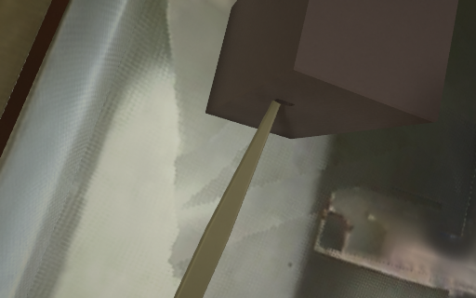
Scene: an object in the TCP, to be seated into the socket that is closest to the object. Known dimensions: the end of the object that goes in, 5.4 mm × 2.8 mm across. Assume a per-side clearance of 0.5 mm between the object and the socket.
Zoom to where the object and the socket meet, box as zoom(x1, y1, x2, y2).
zoom(190, 60, 330, 200)
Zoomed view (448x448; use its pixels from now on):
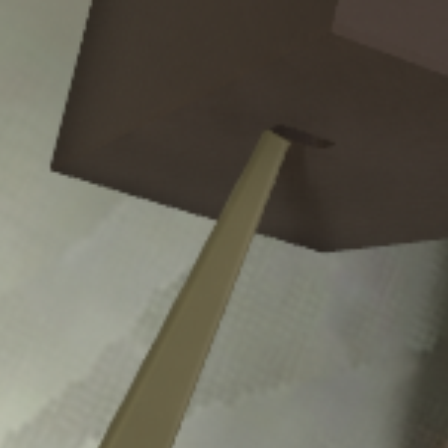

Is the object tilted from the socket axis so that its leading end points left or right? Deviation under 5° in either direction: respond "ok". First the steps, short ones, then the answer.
Leading end at [276, 136]
20 mm back along its center line: [189, 330]
If it were straight, that would be at [229, 344]
The difference has a component of 42.4 px left
At about 10.91 px/mm, that's 42.4 / 10.91 = 3.9 mm
Its back end leans asin(3.9 / 20) = 11° that way, so its leading end points right
Final answer: right

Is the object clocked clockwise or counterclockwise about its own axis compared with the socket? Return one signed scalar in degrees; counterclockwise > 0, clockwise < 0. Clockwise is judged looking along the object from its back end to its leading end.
5

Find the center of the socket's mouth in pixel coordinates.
[301, 137]

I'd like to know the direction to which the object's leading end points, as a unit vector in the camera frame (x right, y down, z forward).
[0.41, -0.90, 0.11]

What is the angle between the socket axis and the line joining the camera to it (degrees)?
75°

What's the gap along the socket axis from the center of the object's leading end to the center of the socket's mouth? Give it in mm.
0.9 mm

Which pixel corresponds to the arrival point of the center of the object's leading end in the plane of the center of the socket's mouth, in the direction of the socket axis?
[278, 127]
